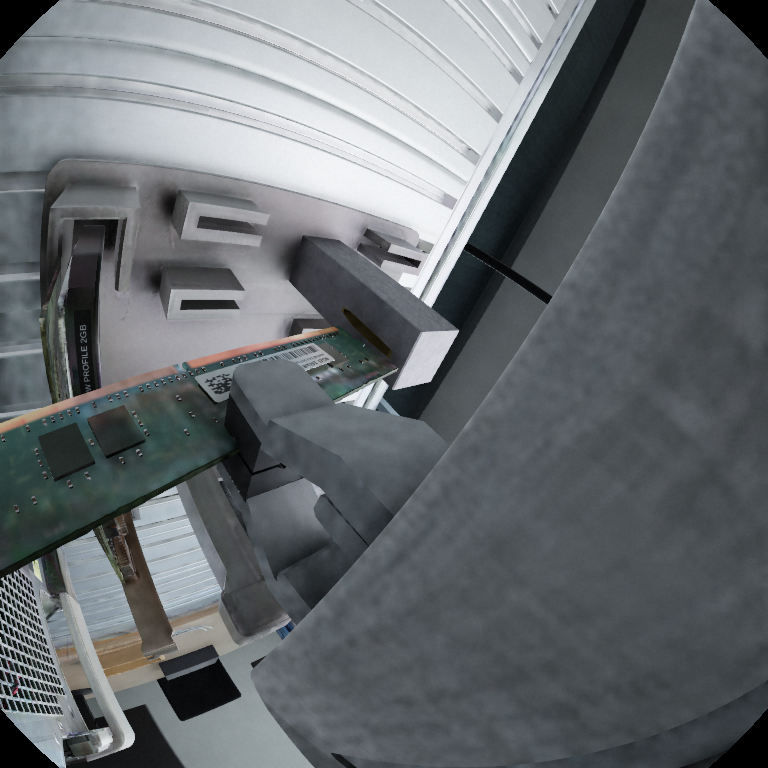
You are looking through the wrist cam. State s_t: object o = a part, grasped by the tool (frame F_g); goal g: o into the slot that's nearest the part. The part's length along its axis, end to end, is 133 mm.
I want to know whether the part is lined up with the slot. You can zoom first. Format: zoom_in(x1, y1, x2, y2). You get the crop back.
zoom_in(10, 100, 450, 540)
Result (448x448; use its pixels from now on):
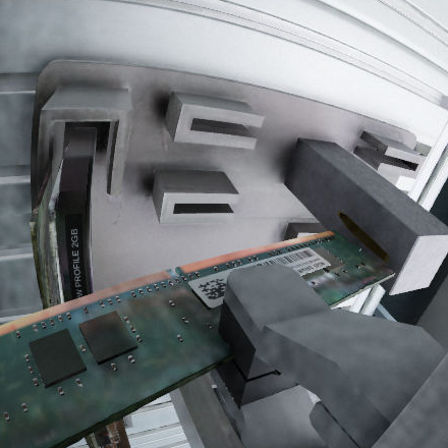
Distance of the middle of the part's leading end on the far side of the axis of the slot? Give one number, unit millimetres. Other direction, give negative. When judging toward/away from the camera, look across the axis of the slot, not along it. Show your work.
Leading end at [363, 251], slot at [361, 235]
Gap along the axis ≈ 5.5 mm
Pushed straight in, it lands at [373, 250]
Its miss has a component of 11.3 px towards the camera
Scale that way ≈ 1.67 px/mm
Offset = 11.3 / 1.67 = 6.8 mm
=> -6.8
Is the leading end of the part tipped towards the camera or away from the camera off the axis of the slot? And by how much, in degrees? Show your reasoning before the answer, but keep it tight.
If it were straight, the part would be seen about 48° from end-on
It's seen about 33° from end-on
Its rear end leans 48 - 33 = 15° towards the camera, so its leading end points away from the camera
=> 15° away
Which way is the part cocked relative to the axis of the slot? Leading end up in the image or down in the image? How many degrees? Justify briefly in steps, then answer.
Leading end at [363, 251]
50 mm back along its center line: [270, 283]
If it were straight, that would be at [242, 264]
The difference has a component of 19.5 px down in the image
At about 3.42 px/mm, that's 19.5 / 3.42 = 5.7 mm
Its rear end leans asin(5.7 / 50) = 7° that way, so its leading end points up in the image
=> 7° up
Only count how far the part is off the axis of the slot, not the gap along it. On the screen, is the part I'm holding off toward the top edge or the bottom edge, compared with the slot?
bottom
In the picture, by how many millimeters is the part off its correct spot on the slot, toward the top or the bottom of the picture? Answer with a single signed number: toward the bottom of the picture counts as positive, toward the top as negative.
+6.8 mm
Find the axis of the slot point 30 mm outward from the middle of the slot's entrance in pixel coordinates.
[299, 238]
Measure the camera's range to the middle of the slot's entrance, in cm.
14.6 cm
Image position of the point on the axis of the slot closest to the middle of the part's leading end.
[350, 235]
